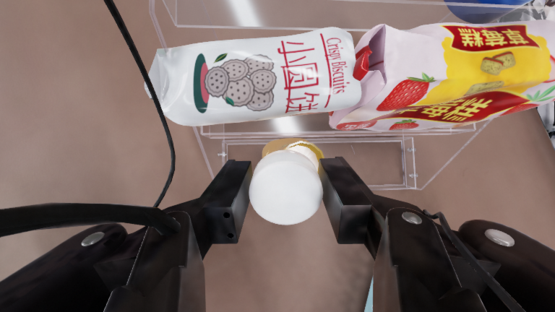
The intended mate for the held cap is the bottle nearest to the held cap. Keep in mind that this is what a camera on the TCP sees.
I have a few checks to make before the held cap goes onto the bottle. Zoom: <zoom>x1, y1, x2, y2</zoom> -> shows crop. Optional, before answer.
<zoom>170, 130, 340, 300</zoom>
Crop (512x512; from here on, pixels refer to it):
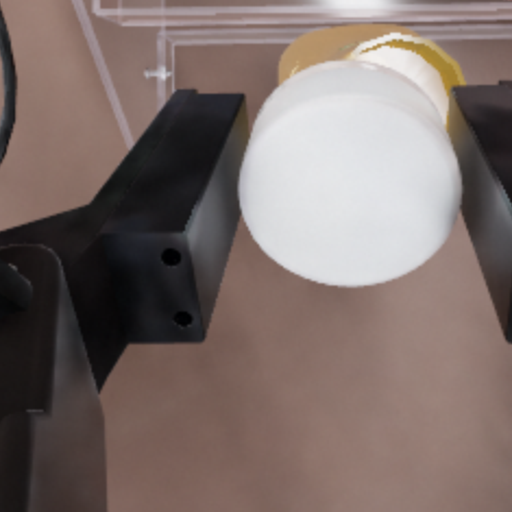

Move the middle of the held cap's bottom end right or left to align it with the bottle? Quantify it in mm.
right, 13.3 mm

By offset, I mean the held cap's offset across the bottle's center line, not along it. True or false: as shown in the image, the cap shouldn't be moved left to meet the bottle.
True

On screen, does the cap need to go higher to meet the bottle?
Yes

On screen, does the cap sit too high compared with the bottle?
No

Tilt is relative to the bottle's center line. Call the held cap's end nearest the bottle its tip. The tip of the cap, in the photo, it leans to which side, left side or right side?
right

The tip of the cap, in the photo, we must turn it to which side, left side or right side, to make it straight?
left

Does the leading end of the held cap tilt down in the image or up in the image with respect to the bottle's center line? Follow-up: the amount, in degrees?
up, 24.2 deg
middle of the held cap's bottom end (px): (348, 151)
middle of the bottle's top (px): (400, 104)
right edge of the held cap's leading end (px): (446, 155)
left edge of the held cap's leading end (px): (251, 148)
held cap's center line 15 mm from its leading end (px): (349, 193)
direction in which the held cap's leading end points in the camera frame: [0.03, -0.35, 0.94]
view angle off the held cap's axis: 28.5 deg

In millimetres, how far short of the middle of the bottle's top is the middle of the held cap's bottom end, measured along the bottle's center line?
Hard to tell when looking along the axis: about 2 to 15 mm. A side view would settle it.
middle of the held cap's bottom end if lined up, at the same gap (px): (413, 103)
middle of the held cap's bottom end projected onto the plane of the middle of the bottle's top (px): (342, 147)
